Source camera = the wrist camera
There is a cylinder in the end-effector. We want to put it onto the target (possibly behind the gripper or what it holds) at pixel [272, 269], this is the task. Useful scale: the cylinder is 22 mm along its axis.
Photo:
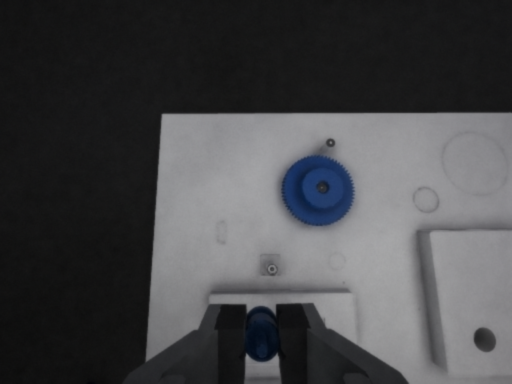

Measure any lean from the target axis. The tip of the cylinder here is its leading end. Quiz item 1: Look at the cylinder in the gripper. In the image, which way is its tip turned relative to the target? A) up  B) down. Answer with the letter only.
B

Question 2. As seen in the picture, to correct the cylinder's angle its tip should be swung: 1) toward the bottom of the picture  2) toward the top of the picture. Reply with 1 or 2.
2

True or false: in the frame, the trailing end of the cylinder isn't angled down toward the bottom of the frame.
True

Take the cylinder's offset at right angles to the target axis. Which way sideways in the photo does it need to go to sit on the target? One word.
right

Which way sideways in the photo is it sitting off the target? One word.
left

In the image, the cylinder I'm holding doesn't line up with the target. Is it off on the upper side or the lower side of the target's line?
lower

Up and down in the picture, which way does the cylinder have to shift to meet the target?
Up
